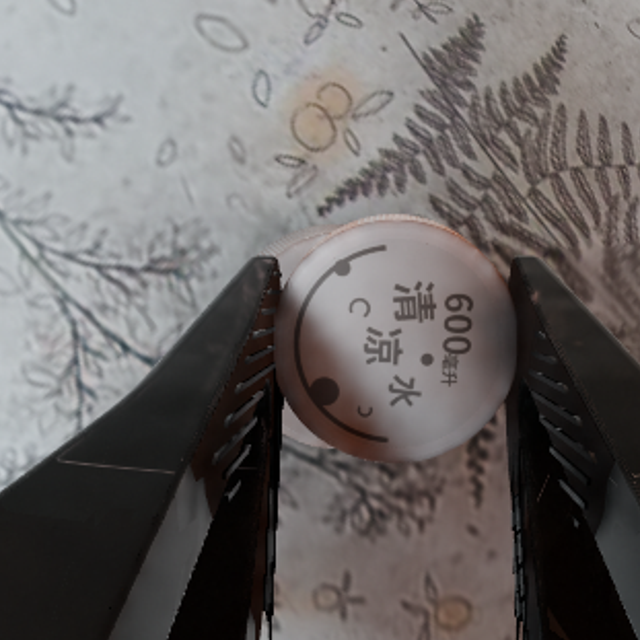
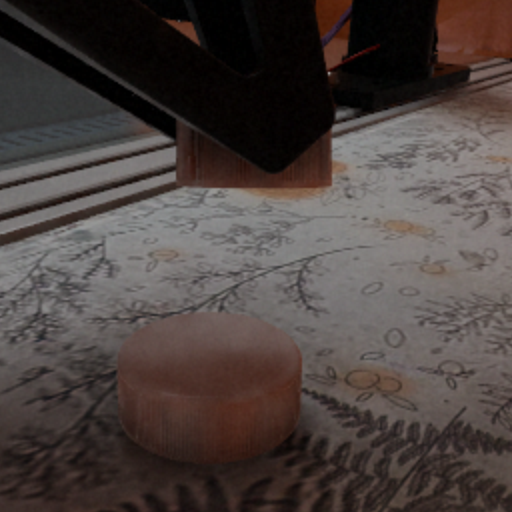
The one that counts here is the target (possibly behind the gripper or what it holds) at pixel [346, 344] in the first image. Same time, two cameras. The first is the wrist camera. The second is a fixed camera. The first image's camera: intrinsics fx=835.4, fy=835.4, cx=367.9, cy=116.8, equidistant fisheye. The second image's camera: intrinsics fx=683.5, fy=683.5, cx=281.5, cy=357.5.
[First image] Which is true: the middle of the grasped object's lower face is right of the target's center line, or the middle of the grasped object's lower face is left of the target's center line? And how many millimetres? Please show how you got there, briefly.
Leading end at [393, 326], target at [346, 344]
Gap along the axis ≈ 33.9 mm
Pushed straight on, it lands at [340, 293]
Its miss has a component of 6.1 px left
Scale that way ≈ 5.83 px/mm
Offset = 6.1 / 5.83 = 1.0 mm
Final answer: Left, 1.0 mm
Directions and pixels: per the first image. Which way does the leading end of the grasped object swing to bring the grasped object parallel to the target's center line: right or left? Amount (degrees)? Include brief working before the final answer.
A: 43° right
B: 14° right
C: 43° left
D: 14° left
Leading end at [393, 326]
10 mm back along its center line: [394, 338]
If it were straight, that would be at [415, 340]
The difference has a component of 20.3 px left
At about 8.25 px/mm, that's 20.3 / 8.25 = 2.5 mm
Its back end leans asin(2.5 / 10) = 14° that way, so its leading end points right
Final answer: D
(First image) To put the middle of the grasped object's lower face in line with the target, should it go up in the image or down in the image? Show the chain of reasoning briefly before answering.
Leading end at [393, 326], target at [346, 344]
Gap along the axis ≈ 33.9 mm
Pushed straight on, it lands at [340, 293]
Its miss has a component of 51.0 px up in the image
Scale that way ≈ 5.82 px/mm
Offset = 51.0 / 5.82 = 8.8 mm
Final answer: Down
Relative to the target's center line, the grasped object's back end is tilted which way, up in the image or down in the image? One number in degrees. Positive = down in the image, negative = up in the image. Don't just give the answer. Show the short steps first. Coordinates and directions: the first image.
Leading end at [393, 326]
10 mm back along its center line: [394, 338]
If it were straight, that would be at [415, 340]
The difference has a component of 2.7 px up in the image
At about 8.33 px/mm, that's 2.7 / 8.33 = 0.3 mm
Its back end leans asin(0.3 / 10) = 2° that way, so its leading end points down in the image
Final answer: -2
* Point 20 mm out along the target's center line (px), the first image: [375, 369]
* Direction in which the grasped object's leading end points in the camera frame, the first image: [0.01, 0.11, 0.99]
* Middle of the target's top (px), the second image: [210, 350]
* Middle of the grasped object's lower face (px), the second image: [254, 185]
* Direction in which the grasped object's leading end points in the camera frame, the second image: [0.00, 0.96, 0.27]
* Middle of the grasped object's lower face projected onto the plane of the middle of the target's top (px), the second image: [249, 343]
